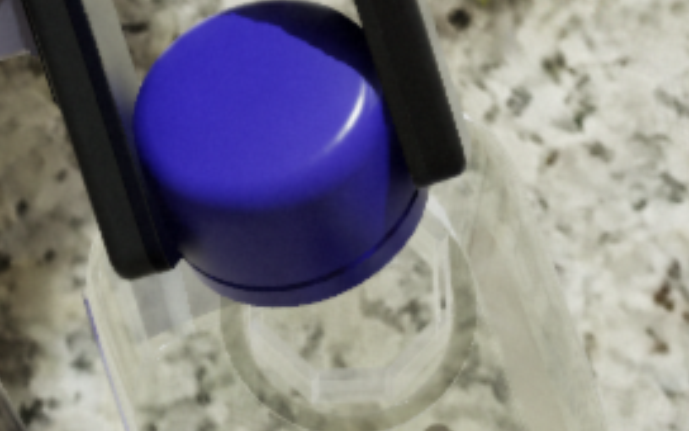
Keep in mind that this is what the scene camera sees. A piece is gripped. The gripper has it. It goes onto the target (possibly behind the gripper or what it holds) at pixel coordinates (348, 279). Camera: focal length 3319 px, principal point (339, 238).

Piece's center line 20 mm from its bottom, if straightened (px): (299, 156)
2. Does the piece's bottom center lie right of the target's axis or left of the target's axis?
Left
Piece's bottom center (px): (301, 196)
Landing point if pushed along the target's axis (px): (302, 214)
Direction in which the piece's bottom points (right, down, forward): [0.26, 0.57, 0.78]
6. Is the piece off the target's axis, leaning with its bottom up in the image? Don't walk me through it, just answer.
No
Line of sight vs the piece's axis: 40°
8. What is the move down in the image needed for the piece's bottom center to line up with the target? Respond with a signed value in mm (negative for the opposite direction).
7.7
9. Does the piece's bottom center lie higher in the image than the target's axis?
Yes
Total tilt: 28°
